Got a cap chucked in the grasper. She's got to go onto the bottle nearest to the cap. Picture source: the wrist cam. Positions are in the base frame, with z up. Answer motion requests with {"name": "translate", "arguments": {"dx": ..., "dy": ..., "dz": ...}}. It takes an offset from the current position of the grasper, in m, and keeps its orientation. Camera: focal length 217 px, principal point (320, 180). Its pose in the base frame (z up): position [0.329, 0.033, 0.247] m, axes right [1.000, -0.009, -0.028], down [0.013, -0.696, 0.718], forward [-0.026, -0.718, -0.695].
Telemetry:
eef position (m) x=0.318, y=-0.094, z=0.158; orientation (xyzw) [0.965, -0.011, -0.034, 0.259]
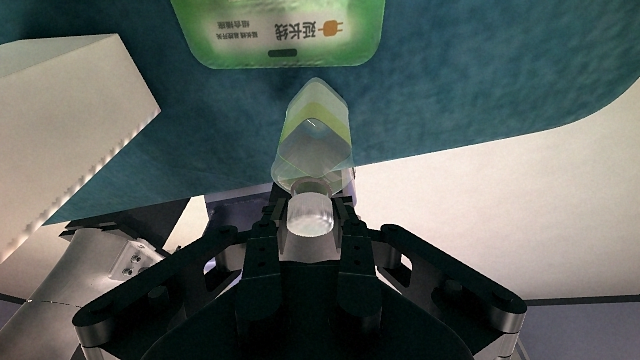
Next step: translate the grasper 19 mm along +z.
{"name": "translate", "arguments": {"dx": 0.000, "dy": 0.000, "dz": 0.019}}
